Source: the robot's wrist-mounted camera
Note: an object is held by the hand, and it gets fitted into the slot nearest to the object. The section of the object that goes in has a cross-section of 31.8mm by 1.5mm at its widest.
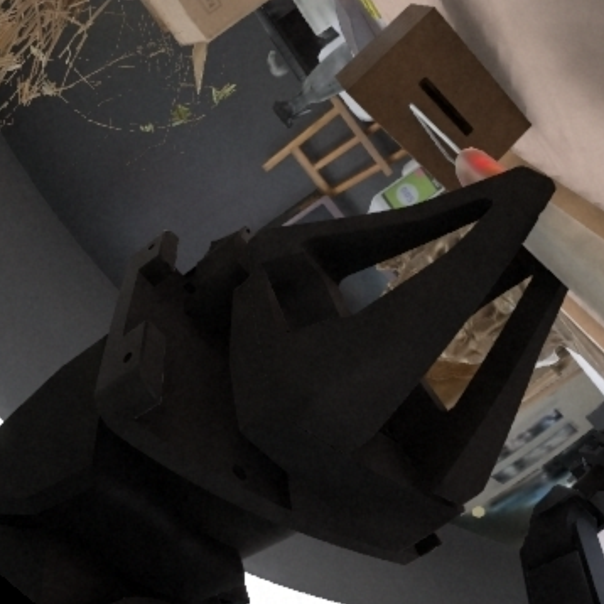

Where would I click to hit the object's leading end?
(427, 130)
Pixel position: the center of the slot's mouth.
(447, 107)
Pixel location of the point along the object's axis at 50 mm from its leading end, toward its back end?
(474, 171)
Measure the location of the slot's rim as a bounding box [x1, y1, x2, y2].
[417, 75, 474, 137]
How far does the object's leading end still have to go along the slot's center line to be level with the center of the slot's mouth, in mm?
1 mm
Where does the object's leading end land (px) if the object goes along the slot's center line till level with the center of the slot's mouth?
(427, 129)
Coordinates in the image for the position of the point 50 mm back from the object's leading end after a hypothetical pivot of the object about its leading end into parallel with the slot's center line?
(475, 171)
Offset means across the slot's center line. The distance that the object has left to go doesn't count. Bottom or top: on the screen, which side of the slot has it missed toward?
bottom
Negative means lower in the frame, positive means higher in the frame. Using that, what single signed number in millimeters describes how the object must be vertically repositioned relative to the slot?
+9 mm
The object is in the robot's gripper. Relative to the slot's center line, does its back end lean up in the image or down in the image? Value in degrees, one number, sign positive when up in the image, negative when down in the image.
0
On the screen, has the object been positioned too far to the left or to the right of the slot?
It has been positioned too far to the left.
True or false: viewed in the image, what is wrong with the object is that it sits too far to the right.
False
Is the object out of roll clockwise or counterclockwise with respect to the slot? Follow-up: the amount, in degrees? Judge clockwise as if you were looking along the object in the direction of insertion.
Clockwise, 8°
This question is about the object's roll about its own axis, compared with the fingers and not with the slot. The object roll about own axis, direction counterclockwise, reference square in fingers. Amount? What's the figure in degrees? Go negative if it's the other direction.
+3
